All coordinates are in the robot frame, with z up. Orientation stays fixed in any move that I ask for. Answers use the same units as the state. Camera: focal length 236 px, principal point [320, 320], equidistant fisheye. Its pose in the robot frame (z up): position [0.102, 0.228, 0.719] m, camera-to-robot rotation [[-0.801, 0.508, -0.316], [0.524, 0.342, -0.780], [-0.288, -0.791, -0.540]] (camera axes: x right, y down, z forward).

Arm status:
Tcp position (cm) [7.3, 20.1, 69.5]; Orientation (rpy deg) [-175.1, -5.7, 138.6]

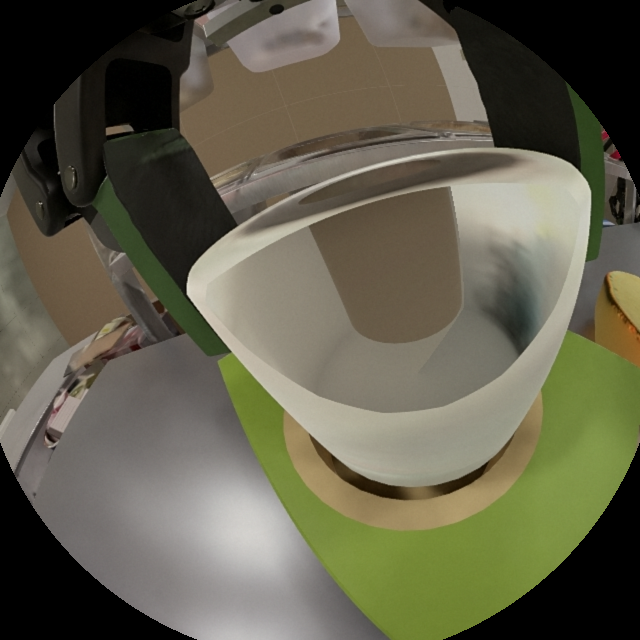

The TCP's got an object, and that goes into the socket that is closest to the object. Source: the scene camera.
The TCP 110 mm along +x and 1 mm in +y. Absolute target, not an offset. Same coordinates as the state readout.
[18.3, 20.2, 69.5]

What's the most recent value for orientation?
[-175.1, -5.7, 138.6]
